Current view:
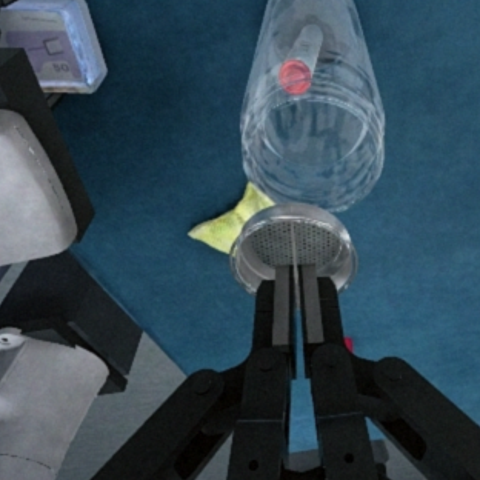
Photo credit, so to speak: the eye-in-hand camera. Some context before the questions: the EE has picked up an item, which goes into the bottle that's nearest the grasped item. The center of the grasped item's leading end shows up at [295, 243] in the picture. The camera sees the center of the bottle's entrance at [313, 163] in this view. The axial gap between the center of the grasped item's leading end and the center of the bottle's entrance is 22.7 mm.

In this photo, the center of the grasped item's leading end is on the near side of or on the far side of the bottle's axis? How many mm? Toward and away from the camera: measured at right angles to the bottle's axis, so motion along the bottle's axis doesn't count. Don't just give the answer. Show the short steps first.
Leading end at [295, 243], bottle at [313, 163]
Gap along the axis ≈ 22.7 mm
Pushed straight in, it lands at [296, 209]
Its miss has a component of 46.5 px to the far side
Scale that way ≈ 1.87 px/mm
Offset = 46.5 / 1.87 = 24.9 mm
So: Far side, 24.9 mm

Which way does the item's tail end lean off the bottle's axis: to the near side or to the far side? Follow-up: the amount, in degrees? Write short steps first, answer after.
Leading end at [295, 243]
10 mm back along its center line: [294, 260]
If it were straight, that would be at [294, 260]
The difference has a component of 0.3 px to the near side
At about 1.73 px/mm, that's 0.3 / 1.73 = 0.2 mm
Its tail end leans asin(0.2 / 10) = 1° that way, so its leading end points to the far side
So: Near side, 1°

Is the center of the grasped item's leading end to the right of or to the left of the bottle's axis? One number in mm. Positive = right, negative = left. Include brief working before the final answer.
Leading end at [295, 243], bottle at [313, 163]
Gap along the axis ≈ 22.7 mm
Pushed straight in, it lands at [296, 209]
Its miss has a component of 16.6 px left
Scale that way ≈ 2.28 px/mm
Offset = 16.6 / 2.28 = 7.3 mm
So: -7.3

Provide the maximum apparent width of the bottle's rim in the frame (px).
128 px

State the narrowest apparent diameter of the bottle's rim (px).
110 px

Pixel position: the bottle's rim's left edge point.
[248, 161]

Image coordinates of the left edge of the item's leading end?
[242, 242]

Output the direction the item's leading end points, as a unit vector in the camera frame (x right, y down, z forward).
[-0.02, -0.69, 0.72]

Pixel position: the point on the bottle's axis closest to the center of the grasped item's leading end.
[313, 196]
